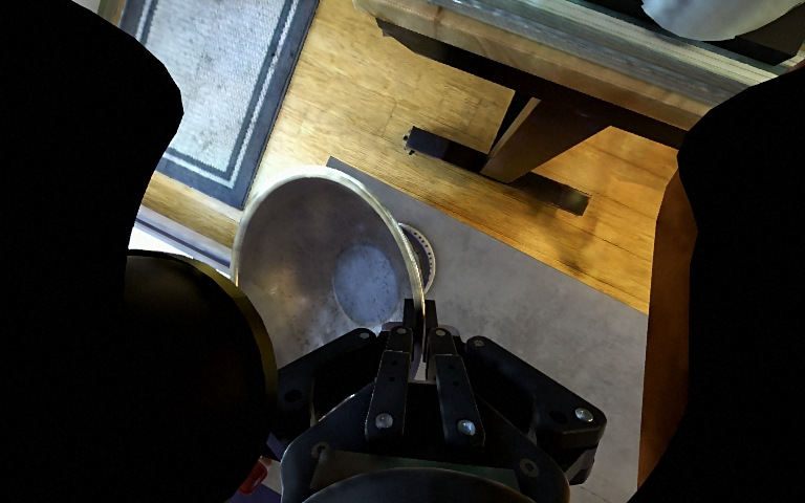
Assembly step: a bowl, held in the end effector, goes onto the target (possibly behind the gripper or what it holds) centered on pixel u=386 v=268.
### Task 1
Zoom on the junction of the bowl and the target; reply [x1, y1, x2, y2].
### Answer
[250, 200, 490, 440]
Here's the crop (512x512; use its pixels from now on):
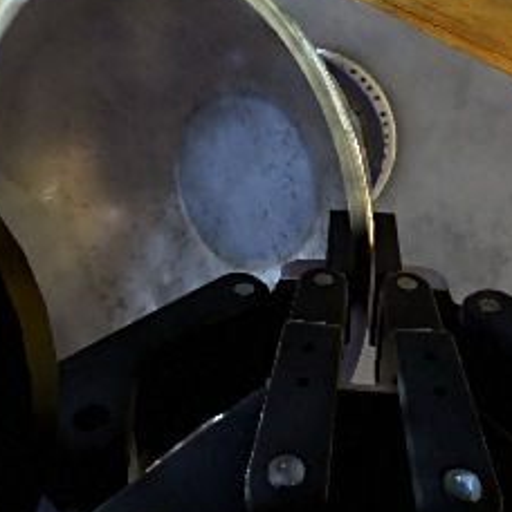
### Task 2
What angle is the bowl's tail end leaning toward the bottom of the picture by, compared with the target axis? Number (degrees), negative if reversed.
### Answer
0
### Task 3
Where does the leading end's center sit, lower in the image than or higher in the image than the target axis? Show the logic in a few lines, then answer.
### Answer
Leading end at (242,175), target at (291,145)
Gap along the axis ≈ 34.9 mm
Pushed straight on, it lands at (258,162)
Its miss has a component of 17.4 px toward the bottom of the picture
Scale that way ≈ 1.89 px/mm
Offset = 17.4 / 1.89 = 9.2 mm
Final answer: lower
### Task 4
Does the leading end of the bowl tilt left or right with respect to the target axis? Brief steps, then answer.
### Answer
Leading end at (242,175)
50 mm back along its center line: (165,196)
If it were straight, that would be at (210,200)
The difference has a component of 48.4 px left
At about 2.49 px/mm, that's 48.4 / 2.49 = 19.4 mm
Its tail end leans asin(19.4 / 50) = 23° that way, so its leading end points right
Final answer: right
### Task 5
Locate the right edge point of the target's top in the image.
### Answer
(385,146)
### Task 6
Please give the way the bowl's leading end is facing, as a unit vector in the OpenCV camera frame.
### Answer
[0.49, -0.08, 0.87]
